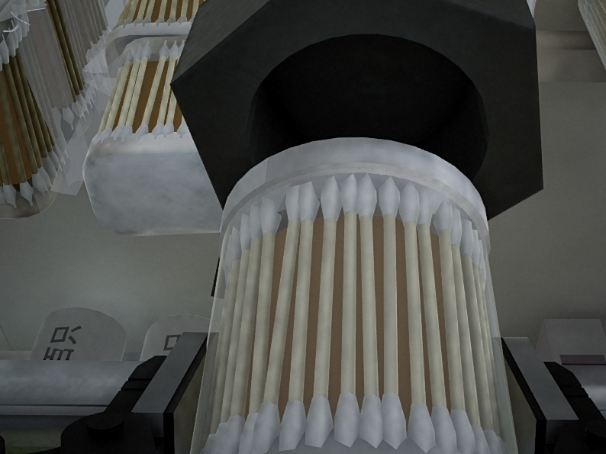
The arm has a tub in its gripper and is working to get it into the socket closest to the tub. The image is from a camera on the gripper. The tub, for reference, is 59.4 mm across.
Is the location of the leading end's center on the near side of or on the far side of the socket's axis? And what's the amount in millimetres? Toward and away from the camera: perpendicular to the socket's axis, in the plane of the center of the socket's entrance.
6 mm to the far side
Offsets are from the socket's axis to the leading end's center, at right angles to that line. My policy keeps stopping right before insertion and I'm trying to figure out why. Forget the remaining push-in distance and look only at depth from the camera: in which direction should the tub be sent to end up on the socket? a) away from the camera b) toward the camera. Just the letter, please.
b
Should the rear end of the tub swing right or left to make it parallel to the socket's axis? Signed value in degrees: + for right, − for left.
-1
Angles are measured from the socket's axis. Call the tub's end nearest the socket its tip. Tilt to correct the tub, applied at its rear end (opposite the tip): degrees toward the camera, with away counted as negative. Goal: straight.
6°
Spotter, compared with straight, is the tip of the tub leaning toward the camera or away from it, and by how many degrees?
Toward the camera, 6°
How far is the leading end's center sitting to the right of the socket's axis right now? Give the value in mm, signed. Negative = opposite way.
-3
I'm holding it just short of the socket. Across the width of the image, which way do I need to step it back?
To the right.
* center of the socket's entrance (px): (367, 141)
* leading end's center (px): (354, 229)
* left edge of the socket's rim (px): (245, 140)
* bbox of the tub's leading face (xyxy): [222, 133, 485, 303]
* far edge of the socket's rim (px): (365, 228)
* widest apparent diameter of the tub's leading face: 263 px
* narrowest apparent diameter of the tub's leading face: 168 px
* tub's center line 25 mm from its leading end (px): (354, 323)
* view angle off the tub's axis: 50°
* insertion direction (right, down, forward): [0.00, -0.64, 0.77]
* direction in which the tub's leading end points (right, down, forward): [-0.01, -0.72, 0.70]
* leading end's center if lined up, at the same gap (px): (367, 209)
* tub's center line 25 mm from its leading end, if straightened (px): (353, 315)
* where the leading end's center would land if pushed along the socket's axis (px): (355, 160)
